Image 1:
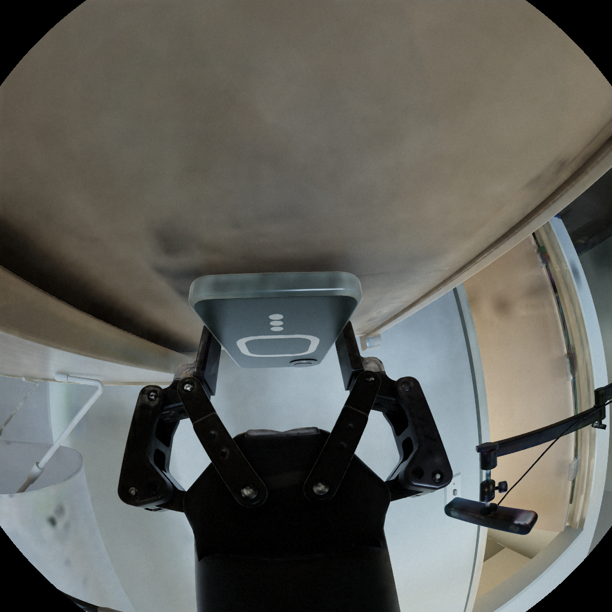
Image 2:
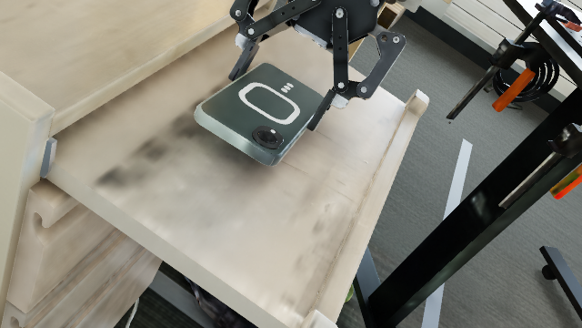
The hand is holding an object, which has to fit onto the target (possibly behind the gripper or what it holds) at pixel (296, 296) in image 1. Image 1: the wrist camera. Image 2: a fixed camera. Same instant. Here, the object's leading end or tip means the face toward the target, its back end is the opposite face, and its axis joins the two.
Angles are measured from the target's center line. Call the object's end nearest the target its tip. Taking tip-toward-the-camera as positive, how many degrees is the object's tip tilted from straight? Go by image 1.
-7 degrees
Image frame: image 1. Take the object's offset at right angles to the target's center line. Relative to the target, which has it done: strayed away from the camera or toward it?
away
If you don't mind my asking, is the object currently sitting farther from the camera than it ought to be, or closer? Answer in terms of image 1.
farther
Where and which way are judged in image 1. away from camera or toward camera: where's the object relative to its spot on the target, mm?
away from camera, 20.1 mm
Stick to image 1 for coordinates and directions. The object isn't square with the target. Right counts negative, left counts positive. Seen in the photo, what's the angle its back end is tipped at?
3°
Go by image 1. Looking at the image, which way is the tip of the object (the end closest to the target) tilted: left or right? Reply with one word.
right
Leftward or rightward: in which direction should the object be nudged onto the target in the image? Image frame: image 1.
Rightward
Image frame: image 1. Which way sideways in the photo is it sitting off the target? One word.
left
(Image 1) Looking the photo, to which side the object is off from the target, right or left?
Left
